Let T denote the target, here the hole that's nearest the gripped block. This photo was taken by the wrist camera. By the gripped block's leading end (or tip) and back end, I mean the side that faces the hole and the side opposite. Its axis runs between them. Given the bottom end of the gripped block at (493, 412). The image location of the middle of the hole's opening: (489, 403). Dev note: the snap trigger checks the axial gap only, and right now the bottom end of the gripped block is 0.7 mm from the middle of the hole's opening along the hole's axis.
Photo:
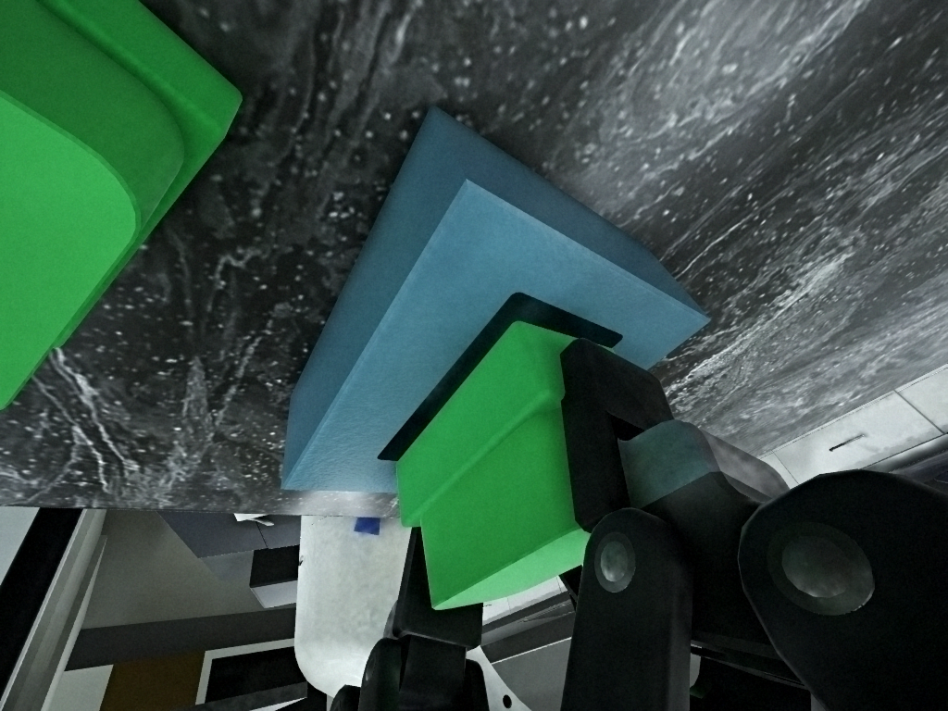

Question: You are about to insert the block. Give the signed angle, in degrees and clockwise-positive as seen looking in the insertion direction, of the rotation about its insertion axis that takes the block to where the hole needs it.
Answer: +2.6°
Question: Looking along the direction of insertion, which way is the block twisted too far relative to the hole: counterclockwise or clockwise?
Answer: counterclockwise
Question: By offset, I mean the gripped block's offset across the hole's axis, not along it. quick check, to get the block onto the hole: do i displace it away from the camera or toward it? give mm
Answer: toward the camera, 3.8 mm
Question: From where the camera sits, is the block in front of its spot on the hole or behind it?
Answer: behind
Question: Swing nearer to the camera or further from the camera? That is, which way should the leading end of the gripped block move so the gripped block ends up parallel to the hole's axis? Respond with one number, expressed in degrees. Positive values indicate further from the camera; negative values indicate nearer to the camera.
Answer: 1.2
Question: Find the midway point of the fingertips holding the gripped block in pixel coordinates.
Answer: (517, 429)
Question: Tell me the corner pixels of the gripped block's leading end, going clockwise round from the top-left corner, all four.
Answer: (515, 318), (614, 348), (480, 467), (394, 464)
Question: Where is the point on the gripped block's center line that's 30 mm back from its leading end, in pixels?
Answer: (527, 526)
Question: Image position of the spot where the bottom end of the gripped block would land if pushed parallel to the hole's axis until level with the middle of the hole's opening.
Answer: (492, 410)
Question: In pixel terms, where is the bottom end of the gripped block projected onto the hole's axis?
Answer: (489, 405)
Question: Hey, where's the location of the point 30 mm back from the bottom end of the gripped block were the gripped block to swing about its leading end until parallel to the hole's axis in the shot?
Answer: (527, 525)
